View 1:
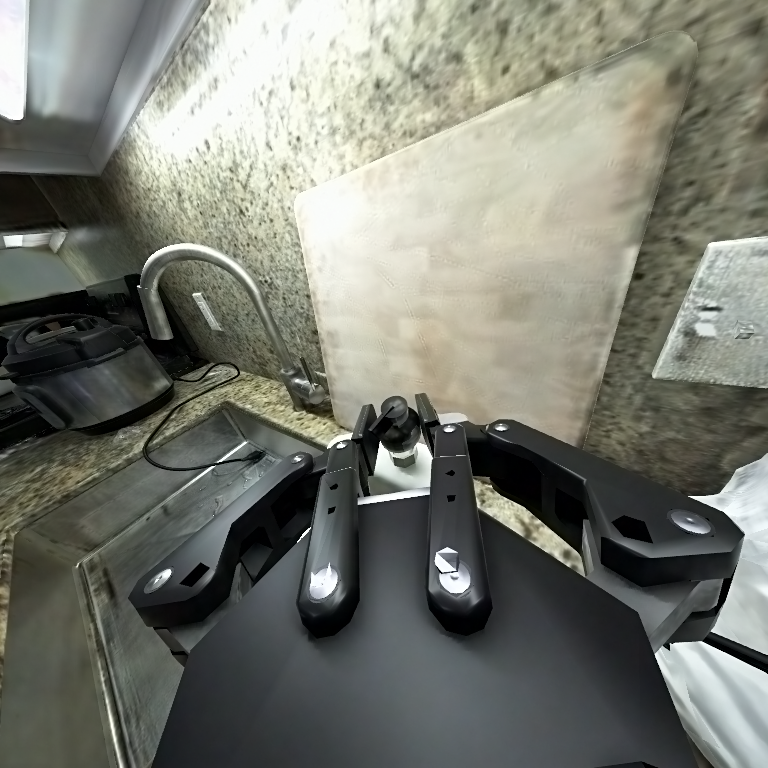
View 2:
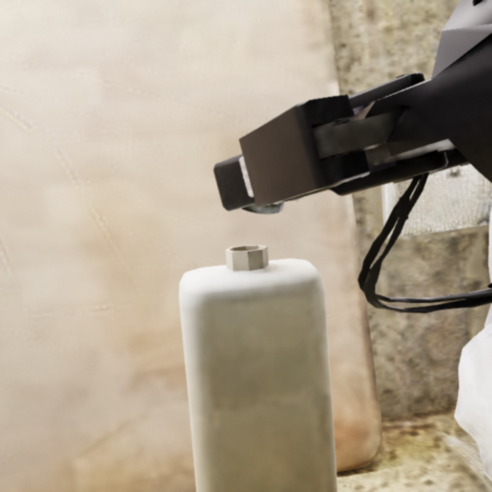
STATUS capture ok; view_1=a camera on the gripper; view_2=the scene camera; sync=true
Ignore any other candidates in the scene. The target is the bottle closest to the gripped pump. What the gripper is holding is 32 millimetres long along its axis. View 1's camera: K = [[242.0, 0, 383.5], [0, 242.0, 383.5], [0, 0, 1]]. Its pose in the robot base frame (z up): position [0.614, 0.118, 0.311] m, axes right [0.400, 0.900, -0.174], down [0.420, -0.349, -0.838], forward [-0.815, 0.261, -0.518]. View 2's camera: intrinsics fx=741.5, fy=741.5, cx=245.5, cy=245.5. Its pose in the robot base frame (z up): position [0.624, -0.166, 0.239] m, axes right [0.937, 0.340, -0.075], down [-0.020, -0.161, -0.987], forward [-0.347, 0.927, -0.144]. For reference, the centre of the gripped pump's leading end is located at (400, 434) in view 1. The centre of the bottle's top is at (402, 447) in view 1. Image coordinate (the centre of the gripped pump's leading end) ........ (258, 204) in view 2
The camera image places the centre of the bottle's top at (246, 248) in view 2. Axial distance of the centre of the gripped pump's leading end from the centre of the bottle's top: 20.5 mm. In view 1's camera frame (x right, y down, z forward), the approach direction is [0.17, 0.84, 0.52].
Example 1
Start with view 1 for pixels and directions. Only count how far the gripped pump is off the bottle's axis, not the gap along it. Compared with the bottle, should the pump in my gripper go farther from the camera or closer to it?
It should go farther from the camera.

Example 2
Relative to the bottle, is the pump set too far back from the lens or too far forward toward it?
Too far forward toward the lens, 9 mm.

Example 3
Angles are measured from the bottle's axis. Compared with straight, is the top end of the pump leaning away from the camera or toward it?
Toward

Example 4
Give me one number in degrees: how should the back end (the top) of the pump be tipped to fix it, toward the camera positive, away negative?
-18.2°

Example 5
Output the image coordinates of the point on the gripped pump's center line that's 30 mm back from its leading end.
(393, 406)

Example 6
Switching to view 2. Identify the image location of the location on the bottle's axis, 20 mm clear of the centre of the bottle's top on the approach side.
(243, 206)

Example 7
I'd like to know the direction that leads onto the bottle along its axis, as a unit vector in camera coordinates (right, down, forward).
[0.07, 0.99, 0.14]

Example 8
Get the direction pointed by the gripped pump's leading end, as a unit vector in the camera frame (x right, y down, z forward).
[-0.16, 0.92, 0.35]

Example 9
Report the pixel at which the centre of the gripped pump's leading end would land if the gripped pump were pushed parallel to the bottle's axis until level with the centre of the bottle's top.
(261, 248)

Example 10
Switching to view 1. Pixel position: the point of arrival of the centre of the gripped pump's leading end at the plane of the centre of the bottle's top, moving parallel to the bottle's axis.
(404, 457)

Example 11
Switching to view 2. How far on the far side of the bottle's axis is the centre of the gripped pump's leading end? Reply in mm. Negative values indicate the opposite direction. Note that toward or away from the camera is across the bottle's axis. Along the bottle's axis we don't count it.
-5

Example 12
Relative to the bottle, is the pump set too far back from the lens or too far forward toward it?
Too far forward toward the lens, 5 mm.

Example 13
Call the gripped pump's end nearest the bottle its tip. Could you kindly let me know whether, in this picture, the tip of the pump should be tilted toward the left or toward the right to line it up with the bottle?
The tip should be tilted toward the right.

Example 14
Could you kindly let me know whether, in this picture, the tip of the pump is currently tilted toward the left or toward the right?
The tip is tilted toward the left.
